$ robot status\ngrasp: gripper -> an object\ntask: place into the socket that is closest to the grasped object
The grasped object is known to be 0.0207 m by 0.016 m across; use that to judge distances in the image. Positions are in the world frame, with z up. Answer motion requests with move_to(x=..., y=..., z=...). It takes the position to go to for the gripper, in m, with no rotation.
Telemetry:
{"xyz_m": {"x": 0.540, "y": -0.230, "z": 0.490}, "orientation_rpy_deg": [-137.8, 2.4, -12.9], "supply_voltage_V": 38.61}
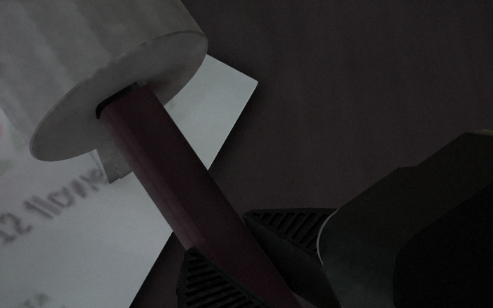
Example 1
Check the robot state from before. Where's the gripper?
{"x": 0.540, "y": -0.230, "z": 0.490}
